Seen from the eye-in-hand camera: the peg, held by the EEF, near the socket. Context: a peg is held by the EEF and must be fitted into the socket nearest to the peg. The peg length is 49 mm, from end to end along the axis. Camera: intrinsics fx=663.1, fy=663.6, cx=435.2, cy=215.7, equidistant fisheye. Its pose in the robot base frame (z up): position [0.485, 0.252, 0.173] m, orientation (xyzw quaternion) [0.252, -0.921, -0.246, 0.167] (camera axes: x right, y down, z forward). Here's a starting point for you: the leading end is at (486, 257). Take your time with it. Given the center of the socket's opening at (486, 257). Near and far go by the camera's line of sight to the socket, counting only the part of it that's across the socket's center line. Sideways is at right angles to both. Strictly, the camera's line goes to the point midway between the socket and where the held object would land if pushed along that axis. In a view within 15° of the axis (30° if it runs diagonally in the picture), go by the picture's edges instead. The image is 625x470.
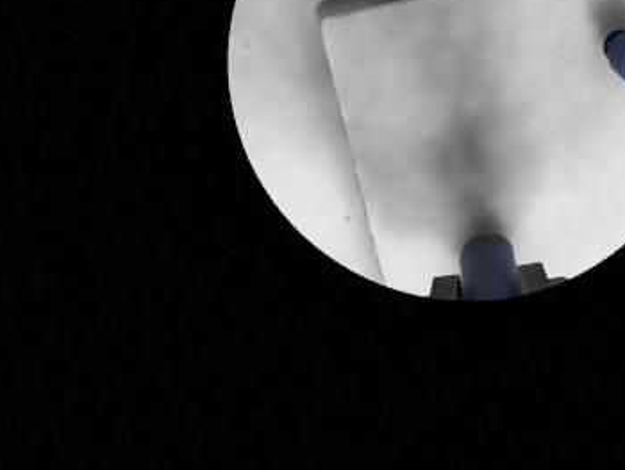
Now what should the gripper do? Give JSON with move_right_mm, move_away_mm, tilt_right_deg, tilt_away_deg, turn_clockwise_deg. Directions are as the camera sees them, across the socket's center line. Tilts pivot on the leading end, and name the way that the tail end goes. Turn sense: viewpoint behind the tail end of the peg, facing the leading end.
{"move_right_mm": 0.0, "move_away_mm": 2.1, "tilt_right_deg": 8, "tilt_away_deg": 10, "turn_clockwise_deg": 0}
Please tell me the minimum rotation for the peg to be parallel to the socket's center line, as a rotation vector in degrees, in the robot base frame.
[1, -13, 0]
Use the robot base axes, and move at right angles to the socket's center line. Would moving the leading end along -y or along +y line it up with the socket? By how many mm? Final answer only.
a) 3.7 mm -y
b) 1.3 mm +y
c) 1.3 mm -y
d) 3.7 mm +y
b
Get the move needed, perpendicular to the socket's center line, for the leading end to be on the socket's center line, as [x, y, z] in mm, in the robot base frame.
[-1.7, 1.3, 0.0]
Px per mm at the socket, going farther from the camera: 2.6
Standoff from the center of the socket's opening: 2.7 mm
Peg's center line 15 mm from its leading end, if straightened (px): (500, 289)
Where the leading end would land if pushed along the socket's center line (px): (484, 252)
